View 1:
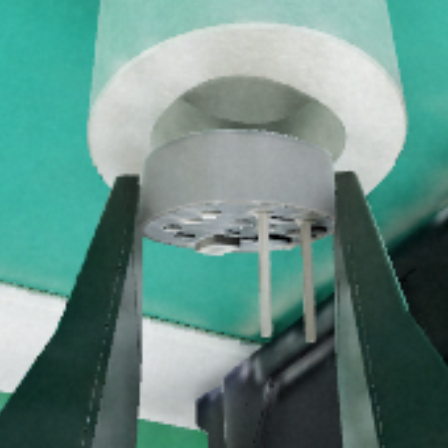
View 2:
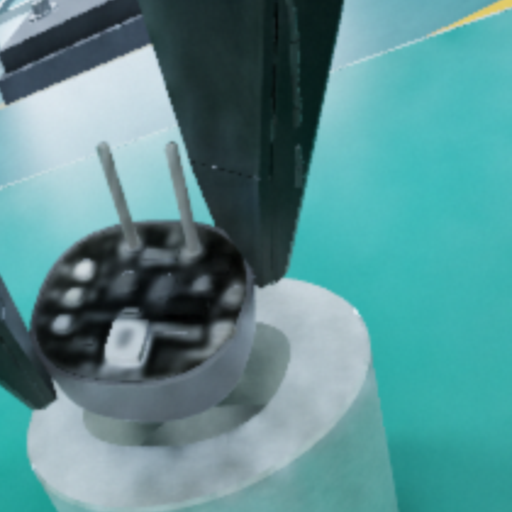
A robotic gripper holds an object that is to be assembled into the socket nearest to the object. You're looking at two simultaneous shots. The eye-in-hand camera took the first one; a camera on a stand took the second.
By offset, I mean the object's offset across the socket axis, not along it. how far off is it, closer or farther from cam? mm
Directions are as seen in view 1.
closer, 3 mm
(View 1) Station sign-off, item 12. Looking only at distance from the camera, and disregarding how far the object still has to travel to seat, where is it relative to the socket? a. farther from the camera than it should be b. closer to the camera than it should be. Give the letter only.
b
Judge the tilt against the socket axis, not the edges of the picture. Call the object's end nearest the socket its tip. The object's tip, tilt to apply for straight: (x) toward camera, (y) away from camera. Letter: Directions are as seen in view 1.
y
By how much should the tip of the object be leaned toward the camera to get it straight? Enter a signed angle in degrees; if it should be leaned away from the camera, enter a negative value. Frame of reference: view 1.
-21°
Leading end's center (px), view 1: (239, 157)
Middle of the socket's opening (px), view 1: (249, 140)
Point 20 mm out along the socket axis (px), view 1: (254, 255)
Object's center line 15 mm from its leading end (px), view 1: (241, 263)
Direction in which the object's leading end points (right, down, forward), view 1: [-0.06, -0.88, 0.48]
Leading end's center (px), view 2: (153, 348)
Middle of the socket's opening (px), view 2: (181, 381)
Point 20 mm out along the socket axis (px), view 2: (131, 250)
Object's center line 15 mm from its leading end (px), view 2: (127, 274)
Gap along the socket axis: 5 mm
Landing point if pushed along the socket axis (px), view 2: (165, 377)
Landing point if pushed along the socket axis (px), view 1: (238, 129)
